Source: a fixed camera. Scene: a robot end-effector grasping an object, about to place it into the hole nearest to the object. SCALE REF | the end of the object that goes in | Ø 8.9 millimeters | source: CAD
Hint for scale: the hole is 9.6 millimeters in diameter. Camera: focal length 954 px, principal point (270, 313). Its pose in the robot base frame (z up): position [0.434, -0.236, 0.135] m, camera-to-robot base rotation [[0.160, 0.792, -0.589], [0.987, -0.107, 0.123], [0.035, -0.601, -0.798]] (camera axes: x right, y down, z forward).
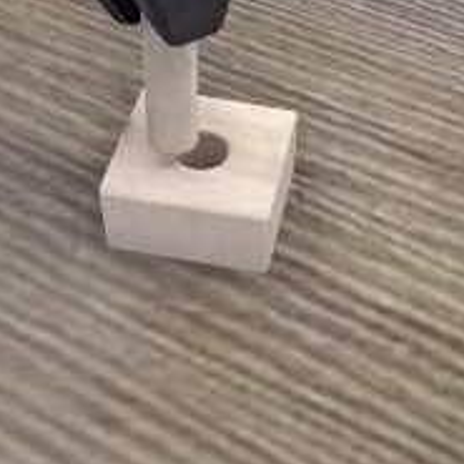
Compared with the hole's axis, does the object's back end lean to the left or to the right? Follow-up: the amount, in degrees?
right, 1°
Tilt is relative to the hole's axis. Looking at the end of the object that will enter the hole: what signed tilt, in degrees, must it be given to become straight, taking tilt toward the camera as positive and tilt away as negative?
-7°
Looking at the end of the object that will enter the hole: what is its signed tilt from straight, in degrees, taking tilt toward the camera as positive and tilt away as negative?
7°
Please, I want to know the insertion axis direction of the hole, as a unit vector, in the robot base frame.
[0.00, 0.00, -1.00]
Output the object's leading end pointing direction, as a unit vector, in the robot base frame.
[0.11, -0.03, -0.99]
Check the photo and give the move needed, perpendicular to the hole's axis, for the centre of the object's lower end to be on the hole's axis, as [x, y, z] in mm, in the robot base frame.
[-1.4, 5.1, 0.0]
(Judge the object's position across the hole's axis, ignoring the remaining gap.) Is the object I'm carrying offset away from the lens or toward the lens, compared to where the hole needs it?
It's offset toward the lens.
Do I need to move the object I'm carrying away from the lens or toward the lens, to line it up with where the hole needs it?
I need to move it away from the lens.
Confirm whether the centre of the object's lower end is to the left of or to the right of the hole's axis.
left
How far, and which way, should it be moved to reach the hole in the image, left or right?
5 mm right
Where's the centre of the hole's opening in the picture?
(201, 148)
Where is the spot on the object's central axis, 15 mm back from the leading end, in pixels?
(170, 66)
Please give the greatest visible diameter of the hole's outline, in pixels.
54 px
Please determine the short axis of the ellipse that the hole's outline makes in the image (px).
37 px
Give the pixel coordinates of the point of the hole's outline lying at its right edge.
(228, 147)
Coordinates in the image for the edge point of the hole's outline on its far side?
(200, 129)
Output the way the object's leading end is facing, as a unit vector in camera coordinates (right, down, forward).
[-0.05, 0.69, 0.72]
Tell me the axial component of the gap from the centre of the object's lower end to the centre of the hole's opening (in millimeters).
3 mm
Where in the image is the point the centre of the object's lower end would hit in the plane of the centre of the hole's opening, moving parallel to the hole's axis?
(173, 156)
